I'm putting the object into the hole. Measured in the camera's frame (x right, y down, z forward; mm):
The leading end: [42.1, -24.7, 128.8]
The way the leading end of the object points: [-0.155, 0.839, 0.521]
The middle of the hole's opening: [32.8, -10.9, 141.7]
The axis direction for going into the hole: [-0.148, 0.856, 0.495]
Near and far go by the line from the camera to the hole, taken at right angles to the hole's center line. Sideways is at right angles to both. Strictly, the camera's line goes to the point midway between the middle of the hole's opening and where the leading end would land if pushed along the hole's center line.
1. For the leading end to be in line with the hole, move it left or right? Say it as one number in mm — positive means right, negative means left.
-7.5
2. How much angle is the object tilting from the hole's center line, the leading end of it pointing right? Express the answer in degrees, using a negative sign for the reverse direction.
-0.9
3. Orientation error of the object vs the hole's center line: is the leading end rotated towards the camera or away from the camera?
Away
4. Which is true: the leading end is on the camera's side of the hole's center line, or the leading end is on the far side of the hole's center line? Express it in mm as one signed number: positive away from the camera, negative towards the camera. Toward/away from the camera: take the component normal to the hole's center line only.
-1.9
